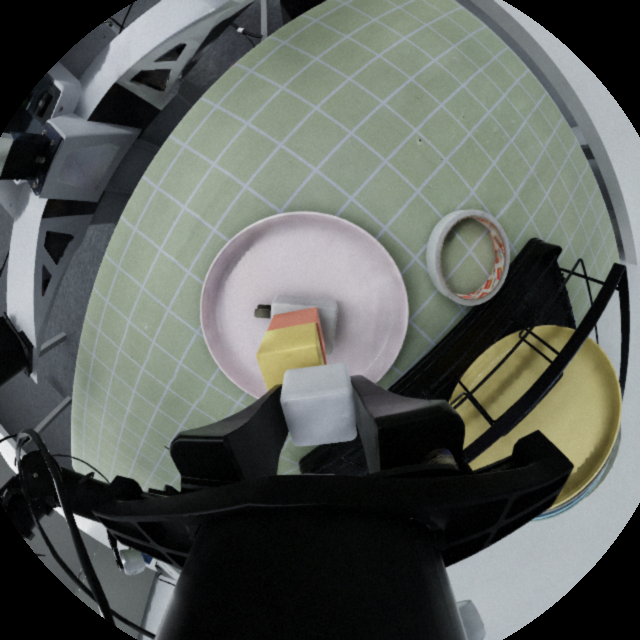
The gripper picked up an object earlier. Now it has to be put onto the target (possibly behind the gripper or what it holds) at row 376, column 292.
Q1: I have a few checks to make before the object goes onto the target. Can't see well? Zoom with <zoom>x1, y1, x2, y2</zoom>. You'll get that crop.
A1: <zoom>210, 270, 400, 460</zoom>
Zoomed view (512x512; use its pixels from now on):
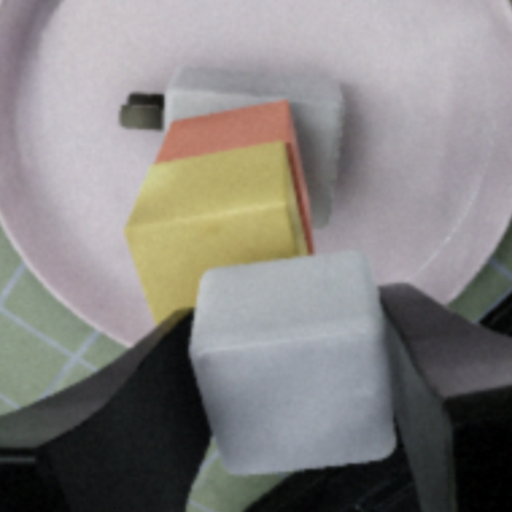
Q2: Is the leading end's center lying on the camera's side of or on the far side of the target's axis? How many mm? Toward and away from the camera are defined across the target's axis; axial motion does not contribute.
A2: far side, 5.5 mm
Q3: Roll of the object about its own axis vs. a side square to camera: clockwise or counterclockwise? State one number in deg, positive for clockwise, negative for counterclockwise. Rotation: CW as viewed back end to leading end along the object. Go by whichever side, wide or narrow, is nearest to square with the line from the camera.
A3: -6
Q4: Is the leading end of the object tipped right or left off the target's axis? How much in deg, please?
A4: 0 deg
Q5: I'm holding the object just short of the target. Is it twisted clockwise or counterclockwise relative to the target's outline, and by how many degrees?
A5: Clockwise, 3 degrees.
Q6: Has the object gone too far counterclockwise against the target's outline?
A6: No
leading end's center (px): (295, 323)
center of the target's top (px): (222, 288)
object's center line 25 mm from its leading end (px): (298, 406)
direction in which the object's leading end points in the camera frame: [-0.03, -0.36, 0.93]
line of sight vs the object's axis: 37 deg
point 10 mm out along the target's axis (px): (218, 316)
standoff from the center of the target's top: 4.0 mm
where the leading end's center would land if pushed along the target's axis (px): (294, 312)
